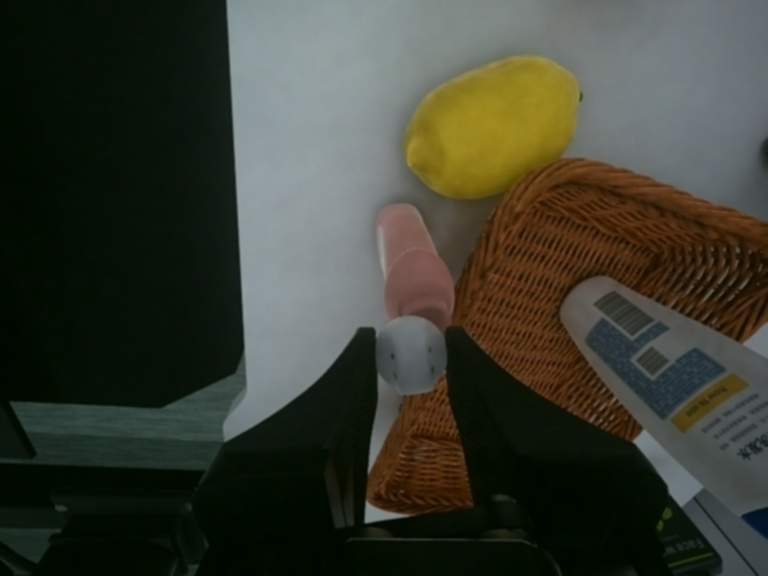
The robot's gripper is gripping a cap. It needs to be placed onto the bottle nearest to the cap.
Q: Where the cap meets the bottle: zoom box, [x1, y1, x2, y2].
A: [320, 270, 480, 430]
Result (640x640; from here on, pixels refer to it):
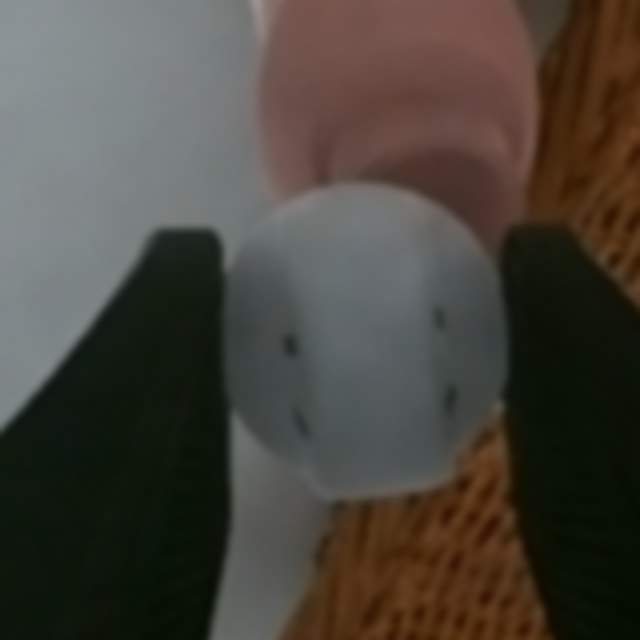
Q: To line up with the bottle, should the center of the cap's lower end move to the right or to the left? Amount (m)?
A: 0.0099 m right
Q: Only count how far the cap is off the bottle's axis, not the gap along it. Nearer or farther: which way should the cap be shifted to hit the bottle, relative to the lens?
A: Nearer
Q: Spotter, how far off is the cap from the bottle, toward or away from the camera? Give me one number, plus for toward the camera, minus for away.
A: -4.2 mm
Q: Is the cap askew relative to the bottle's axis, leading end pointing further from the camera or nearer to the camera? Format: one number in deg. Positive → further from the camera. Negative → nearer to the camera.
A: 24
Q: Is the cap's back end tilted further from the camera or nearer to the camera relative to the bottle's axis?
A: nearer
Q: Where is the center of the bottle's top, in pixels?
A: (434, 215)
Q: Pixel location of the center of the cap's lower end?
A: (359, 323)
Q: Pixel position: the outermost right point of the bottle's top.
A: (526, 191)
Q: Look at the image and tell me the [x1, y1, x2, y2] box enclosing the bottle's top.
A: [340, 135, 526, 289]
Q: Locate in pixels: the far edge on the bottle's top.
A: (450, 286)
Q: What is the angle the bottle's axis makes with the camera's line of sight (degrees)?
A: 37
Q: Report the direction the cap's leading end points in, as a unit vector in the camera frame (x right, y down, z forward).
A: [0.01, -0.09, 1.00]
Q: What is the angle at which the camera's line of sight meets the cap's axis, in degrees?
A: 17
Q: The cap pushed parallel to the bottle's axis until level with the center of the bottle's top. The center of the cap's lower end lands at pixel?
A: (348, 270)
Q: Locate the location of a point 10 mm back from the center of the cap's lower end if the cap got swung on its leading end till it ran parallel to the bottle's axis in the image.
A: (374, 395)
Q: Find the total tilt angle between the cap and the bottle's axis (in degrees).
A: 24
